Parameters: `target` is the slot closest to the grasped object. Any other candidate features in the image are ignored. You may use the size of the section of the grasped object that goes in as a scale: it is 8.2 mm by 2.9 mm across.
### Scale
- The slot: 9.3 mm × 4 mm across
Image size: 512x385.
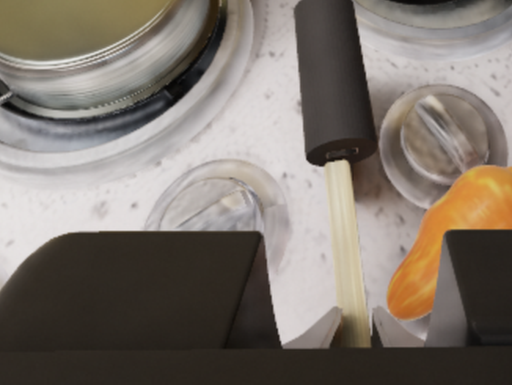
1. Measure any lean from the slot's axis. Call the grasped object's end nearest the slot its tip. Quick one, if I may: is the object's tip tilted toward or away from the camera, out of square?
Toward
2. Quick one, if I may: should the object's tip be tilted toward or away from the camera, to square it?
Away
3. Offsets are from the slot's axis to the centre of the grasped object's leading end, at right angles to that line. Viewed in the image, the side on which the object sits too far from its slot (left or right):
Left
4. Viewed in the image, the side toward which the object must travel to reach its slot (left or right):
Right
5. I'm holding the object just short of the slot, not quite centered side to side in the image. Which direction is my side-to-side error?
Leftward.
